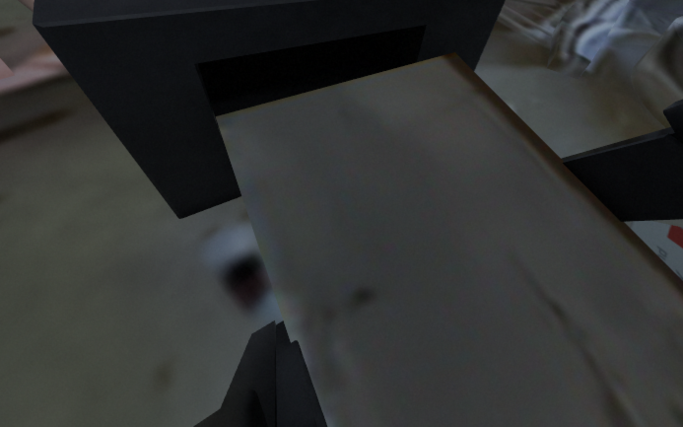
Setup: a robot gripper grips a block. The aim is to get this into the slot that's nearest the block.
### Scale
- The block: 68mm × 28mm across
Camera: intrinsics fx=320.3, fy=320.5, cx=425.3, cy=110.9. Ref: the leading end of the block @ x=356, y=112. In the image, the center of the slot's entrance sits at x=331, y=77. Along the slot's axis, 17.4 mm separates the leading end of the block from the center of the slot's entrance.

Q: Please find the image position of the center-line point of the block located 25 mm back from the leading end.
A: x=398, y=177

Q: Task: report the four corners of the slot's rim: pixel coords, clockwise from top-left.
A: x=194, y=64, x=426, y=24, x=410, y=84, x=221, y=137

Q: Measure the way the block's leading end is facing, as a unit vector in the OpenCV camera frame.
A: [-0.55, -0.68, 0.48]

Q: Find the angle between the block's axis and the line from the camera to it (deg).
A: 54

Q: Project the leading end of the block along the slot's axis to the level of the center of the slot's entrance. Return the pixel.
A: x=333, y=75

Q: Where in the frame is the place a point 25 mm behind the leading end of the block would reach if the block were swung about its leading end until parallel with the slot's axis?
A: x=397, y=178

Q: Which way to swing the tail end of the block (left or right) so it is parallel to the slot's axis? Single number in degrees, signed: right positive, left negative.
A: -1

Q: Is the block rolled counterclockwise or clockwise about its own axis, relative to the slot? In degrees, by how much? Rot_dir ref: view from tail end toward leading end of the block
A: 2 degrees counterclockwise
